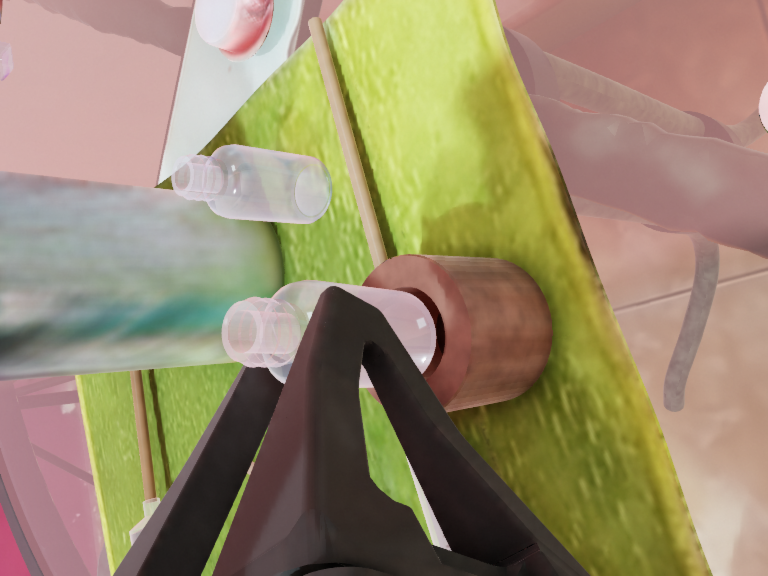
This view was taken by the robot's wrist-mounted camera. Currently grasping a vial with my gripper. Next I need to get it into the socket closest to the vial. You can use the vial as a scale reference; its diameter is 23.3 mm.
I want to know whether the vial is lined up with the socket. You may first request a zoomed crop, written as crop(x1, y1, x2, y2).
crop(190, 220, 510, 540)
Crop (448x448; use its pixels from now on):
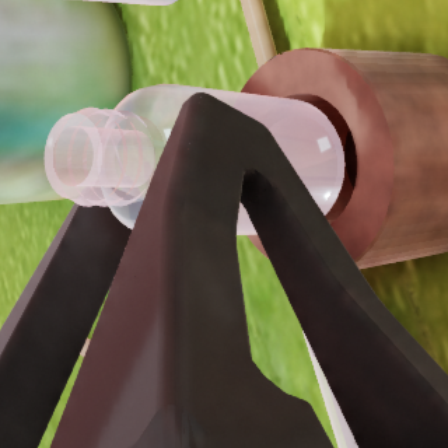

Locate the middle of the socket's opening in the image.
(302, 161)

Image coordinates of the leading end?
(295, 166)

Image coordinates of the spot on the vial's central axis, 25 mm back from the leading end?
(201, 161)

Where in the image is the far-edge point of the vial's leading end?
(245, 169)

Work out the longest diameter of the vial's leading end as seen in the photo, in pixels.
128 px

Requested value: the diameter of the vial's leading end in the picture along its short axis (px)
102 px

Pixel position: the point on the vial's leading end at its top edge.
(293, 102)

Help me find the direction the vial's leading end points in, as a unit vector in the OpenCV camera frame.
[0.61, 0.08, 0.79]

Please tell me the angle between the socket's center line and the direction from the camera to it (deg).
41 deg

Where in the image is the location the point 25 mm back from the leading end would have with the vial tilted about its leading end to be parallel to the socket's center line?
(192, 174)

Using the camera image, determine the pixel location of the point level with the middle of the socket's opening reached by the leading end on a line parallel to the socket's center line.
(301, 165)

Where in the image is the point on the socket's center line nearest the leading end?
(296, 162)

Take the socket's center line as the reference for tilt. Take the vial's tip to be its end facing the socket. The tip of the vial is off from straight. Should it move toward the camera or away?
toward

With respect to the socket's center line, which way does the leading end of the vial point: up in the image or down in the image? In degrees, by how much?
down, 4 deg

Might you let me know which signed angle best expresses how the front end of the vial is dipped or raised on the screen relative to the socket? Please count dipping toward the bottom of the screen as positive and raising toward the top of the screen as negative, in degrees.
+4°

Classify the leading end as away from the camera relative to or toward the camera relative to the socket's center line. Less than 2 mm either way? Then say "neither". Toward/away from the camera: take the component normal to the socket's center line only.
neither

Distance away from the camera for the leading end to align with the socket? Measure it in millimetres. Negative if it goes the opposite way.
-0.4
